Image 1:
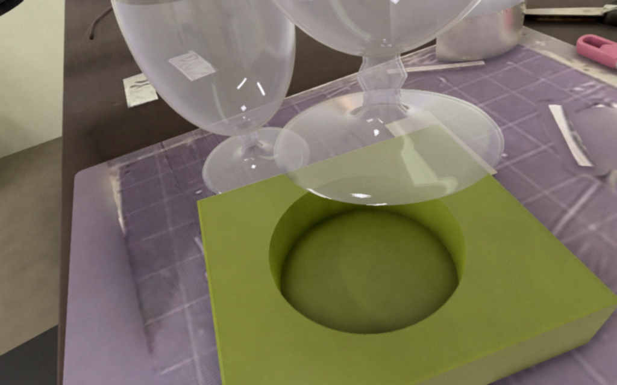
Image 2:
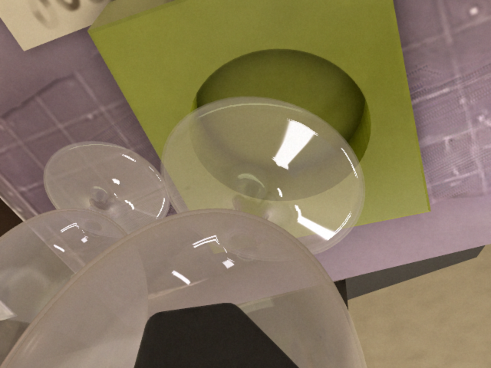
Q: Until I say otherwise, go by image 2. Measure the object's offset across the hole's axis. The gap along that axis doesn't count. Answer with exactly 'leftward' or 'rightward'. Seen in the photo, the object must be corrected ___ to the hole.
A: rightward
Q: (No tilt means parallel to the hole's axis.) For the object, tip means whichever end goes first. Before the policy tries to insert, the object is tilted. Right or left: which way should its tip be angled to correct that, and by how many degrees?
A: Left, 8 degrees
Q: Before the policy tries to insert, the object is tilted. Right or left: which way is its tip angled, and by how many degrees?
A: Right, 8 degrees
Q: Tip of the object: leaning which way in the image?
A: Right
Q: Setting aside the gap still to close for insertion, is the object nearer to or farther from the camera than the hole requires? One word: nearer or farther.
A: nearer
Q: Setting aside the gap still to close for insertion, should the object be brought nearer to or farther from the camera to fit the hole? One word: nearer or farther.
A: farther
